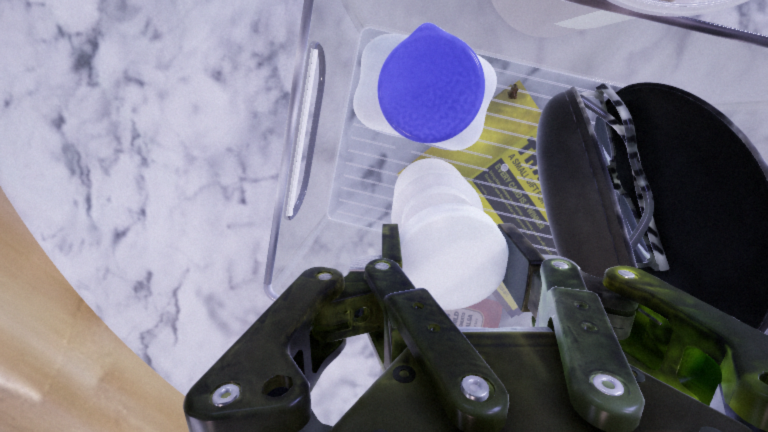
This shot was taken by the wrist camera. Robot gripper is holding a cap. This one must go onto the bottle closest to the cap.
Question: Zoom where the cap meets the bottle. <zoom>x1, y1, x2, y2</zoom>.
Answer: <zoom>370, 130, 540, 300</zoom>
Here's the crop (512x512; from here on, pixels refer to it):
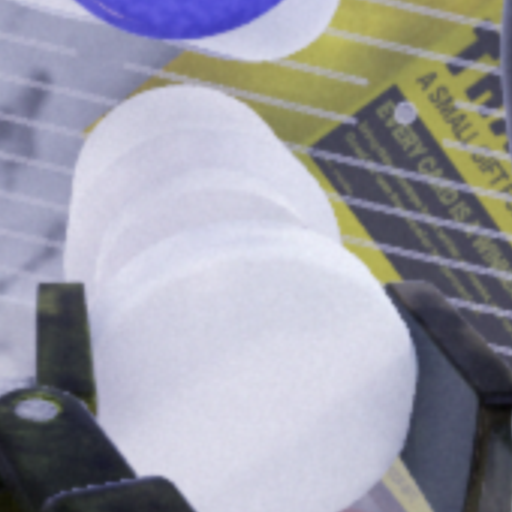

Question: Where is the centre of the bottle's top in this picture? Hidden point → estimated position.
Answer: (214, 304)

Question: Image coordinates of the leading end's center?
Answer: (235, 365)

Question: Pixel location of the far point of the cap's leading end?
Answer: (273, 489)

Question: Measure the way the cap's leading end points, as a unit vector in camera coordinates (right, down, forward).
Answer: [-0.02, -0.43, 0.90]

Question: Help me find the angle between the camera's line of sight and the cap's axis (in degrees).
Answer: 32.3°

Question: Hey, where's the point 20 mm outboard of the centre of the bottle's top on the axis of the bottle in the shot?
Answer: (227, 345)

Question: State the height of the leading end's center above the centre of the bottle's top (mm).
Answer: 30 mm

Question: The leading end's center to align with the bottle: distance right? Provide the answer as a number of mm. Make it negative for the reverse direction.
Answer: 0

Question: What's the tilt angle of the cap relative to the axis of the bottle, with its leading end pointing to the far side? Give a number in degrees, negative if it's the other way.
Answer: -9.9

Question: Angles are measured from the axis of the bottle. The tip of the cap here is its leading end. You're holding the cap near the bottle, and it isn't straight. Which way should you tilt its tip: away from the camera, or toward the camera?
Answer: away

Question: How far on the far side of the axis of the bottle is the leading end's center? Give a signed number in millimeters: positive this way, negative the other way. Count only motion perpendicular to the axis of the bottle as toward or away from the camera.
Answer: 0

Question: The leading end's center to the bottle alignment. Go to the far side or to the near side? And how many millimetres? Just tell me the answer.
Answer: 0 mm
